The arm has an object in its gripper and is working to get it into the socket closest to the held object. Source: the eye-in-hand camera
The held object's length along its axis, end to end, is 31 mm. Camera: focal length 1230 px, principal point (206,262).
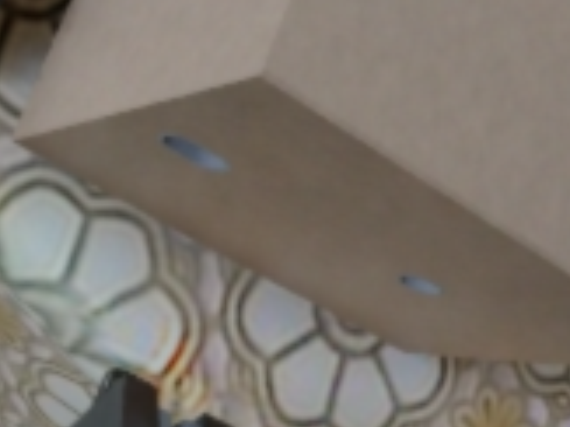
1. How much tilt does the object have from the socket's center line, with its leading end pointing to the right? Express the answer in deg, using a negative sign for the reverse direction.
1
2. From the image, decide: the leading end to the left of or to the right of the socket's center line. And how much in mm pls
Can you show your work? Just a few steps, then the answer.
Leading end at (134,375), socket at (194,153)
Gap along the axis ≈ 28.3 mm
Pushed straight in, it lands at (220,158)
Its miss has a component of 26.2 px to the right
Scale that way ≈ 8.19 px/mm
Offset = 26.2 / 8.19 = 3.2 mm
=> 3.2 mm right
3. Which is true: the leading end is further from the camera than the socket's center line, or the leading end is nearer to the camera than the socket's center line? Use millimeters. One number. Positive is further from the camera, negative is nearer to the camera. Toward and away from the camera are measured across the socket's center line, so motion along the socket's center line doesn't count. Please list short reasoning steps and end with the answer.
Leading end at (134,375), socket at (194,153)
Gap along the axis ≈ 28.3 mm
Pushed straight in, it lands at (220,158)
Its miss has a component of 4.6 px nearer to the camera
Scale that way ≈ 2.49 px/mm
Offset = 4.6 / 2.49 = 1.8 mm
=> -1.8
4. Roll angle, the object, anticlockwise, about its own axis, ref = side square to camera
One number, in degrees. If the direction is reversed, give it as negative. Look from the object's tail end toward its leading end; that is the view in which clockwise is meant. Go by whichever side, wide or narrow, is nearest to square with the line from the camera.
-27
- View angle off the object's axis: 83°
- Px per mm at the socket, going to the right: 8.1
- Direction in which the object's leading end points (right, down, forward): [0.37, -0.90, 0.23]
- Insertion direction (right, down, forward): [0.35, -0.91, 0.23]
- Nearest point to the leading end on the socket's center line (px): (108,366)
